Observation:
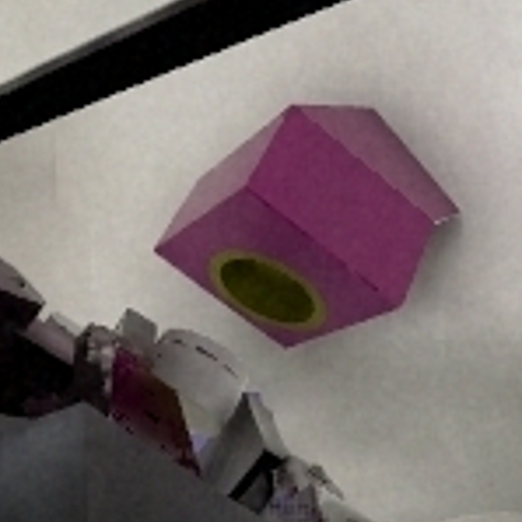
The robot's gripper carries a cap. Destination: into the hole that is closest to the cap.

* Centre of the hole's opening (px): [266, 292]
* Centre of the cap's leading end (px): [204, 357]
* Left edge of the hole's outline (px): [220, 268]
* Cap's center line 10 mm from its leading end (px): [181, 395]
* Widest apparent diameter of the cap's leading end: 97 px
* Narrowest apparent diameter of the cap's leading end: 38 px
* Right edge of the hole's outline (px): [312, 316]
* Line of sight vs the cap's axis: 67 degrees
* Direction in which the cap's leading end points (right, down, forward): [0.46, -0.64, 0.61]
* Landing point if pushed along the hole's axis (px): [244, 284]
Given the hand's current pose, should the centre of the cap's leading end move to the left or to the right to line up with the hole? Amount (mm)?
Right, 5.0 mm
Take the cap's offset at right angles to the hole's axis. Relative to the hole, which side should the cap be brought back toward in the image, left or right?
Right
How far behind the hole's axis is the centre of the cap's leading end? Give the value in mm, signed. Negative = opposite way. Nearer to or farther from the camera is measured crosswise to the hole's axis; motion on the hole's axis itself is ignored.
+1.3
